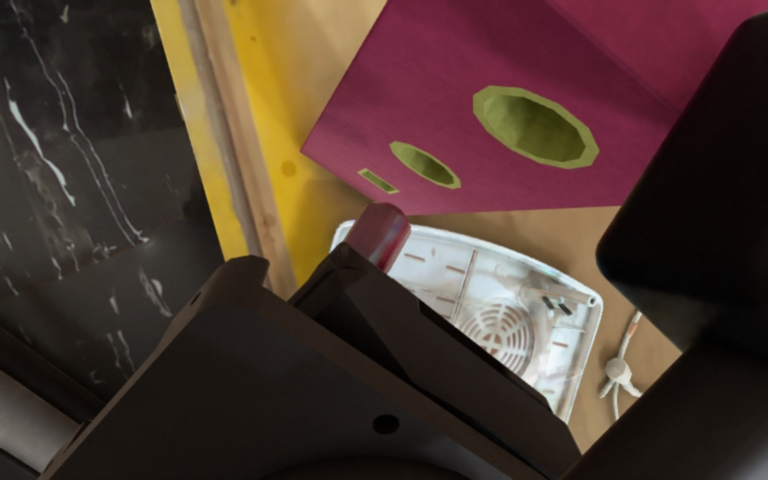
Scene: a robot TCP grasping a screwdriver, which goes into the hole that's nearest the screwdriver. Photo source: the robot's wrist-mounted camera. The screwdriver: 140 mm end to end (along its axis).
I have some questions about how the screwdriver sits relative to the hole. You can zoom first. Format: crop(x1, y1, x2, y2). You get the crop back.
crop(340, 120, 500, 280)
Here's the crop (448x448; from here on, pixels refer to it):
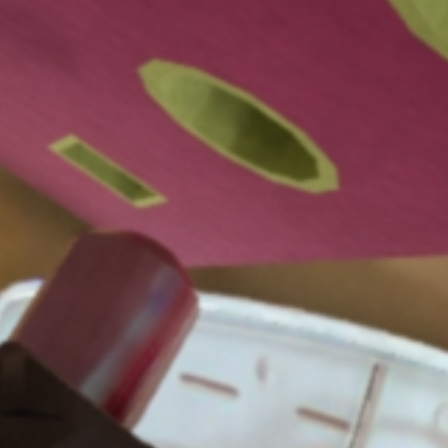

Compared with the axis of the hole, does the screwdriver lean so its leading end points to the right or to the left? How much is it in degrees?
Left, 1°

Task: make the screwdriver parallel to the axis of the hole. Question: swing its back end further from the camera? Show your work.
If it were straight, the screwdriver would be seen about 81° from end-on
It's seen about 65° from end-on
Its back end leans 81 - 65 = 16° nearer to the camera, so its leading end points further from the camera
=> Yes

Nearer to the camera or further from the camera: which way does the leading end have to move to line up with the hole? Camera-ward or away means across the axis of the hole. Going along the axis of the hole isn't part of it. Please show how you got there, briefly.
Leading end at [147, 256], hole at [237, 128]
Gap along the axis ≈ 20.9 mm
Pushed straight in, it lands at [223, 132]
Its miss has a component of 10.8 px further from the camera
Scale that way ≈ 1.97 px/mm
Offset = 10.8 / 1.97 = 5.5 mm
=> Nearer
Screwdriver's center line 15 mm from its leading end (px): [96, 342]
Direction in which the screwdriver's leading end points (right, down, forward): [0.47, -0.80, 0.37]
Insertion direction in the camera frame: [0.52, -0.85, 0.10]
